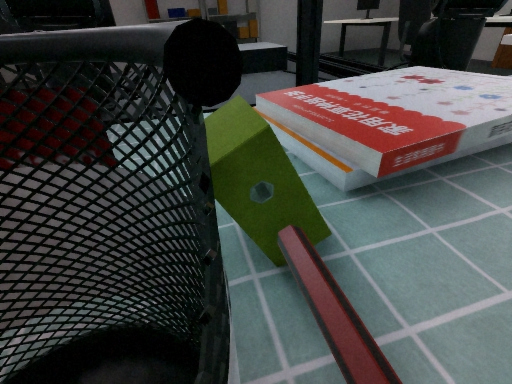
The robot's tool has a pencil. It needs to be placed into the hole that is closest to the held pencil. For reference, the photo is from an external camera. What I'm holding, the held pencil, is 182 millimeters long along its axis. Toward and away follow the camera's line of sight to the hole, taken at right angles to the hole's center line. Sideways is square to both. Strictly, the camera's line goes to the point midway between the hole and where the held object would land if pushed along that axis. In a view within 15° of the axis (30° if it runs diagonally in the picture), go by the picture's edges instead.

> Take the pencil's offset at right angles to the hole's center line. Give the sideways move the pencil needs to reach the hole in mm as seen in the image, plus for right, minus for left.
-1 mm
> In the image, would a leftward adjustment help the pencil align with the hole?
Yes
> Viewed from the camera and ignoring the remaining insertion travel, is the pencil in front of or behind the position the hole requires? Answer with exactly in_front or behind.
in_front
